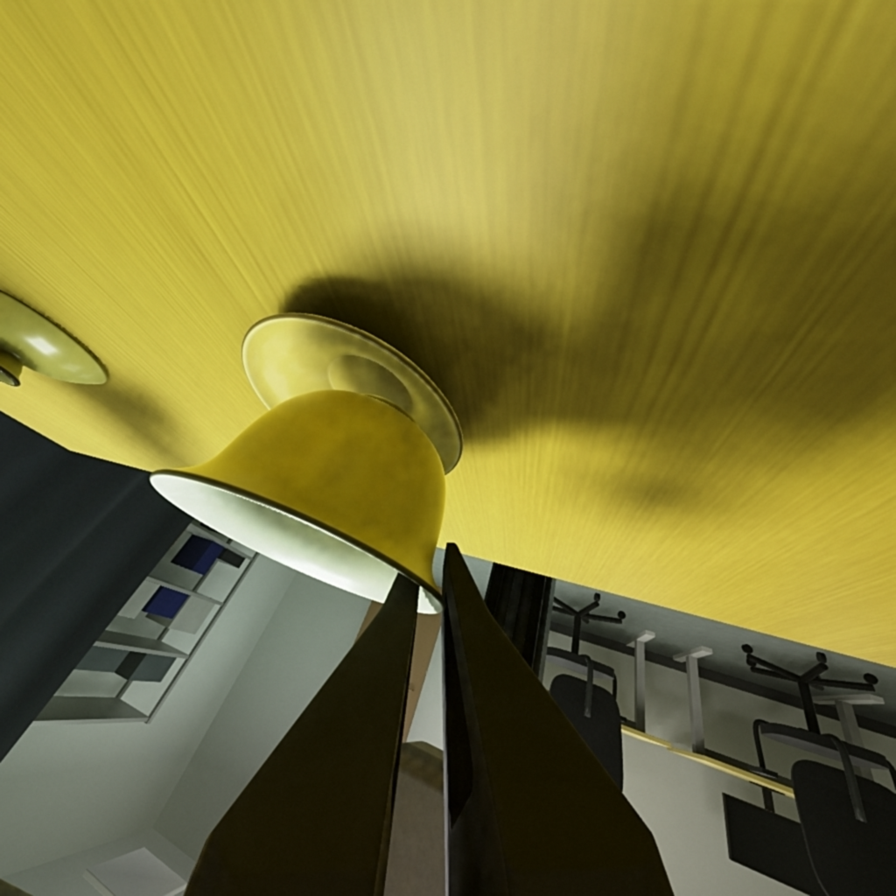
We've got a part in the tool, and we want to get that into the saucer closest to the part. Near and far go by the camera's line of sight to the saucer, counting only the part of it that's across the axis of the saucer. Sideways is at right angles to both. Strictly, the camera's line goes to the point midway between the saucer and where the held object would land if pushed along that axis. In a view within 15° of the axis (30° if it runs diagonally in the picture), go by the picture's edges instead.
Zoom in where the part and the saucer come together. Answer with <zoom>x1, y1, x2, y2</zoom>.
<zoom>200, 130, 750, 680</zoom>
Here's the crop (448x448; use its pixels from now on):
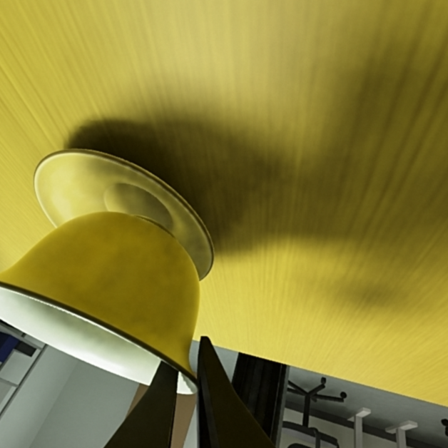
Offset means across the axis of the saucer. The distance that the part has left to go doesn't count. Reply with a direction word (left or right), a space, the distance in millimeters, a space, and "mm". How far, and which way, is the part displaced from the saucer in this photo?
right 11.0 mm
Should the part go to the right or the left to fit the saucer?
It should go to the left.
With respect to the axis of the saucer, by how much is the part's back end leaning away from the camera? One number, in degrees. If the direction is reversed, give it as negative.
1
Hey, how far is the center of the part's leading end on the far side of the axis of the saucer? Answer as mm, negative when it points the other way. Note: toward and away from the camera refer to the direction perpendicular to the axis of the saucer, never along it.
-11.1
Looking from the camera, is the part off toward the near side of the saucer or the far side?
Near side
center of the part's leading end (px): [148, 238]
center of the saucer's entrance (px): [124, 236]
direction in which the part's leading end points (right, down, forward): [0.31, -0.79, 0.53]
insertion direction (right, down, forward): [0.31, -0.78, 0.54]
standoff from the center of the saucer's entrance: 0.8 mm
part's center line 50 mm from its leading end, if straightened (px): [95, 333]
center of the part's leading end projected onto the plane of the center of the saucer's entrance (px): [149, 237]
